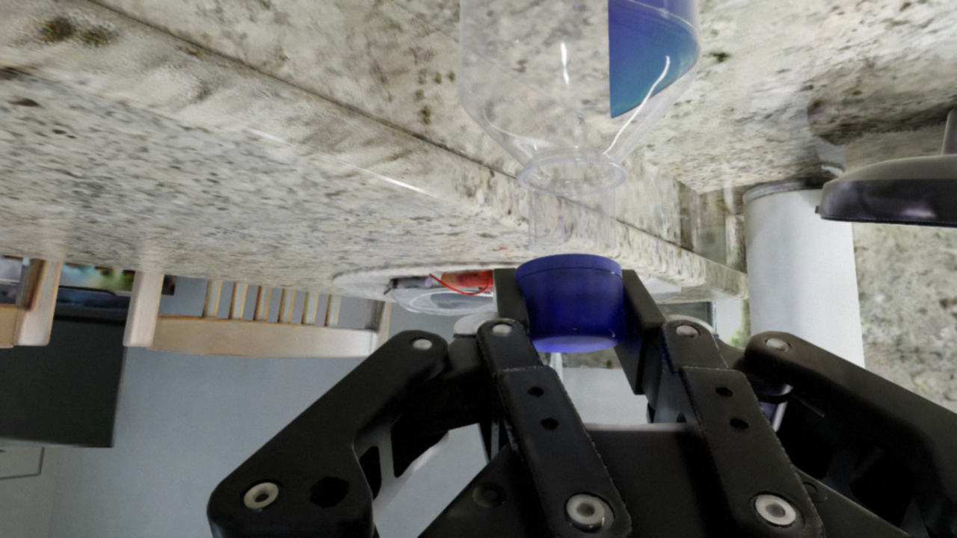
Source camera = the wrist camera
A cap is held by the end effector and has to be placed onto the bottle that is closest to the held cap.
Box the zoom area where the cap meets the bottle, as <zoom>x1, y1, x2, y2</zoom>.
<zoom>490, 230, 650, 390</zoom>
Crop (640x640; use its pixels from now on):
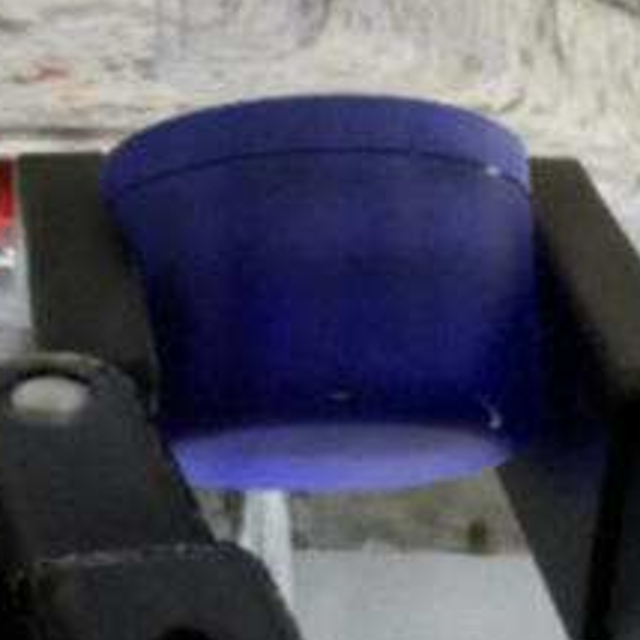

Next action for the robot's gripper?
Swing the cap's rear end 3° left and 9° away from the camera, pivoting on its leading end. Shift the cap 1.4 mm right and 4.6 mm toward the camera. Then slide it straight on.
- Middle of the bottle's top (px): (328, 70)
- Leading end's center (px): (309, 166)
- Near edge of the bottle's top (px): (329, 30)
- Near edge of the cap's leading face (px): (306, 92)
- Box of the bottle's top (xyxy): [155, 31, 507, 103]
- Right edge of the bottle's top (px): (509, 68)
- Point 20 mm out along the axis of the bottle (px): (330, 346)
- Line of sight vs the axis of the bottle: 78°
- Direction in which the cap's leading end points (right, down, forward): [0.00, -0.95, 0.33]
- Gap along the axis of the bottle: 6.3 mm
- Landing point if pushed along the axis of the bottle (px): (308, 83)
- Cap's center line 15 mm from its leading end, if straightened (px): (309, 368)
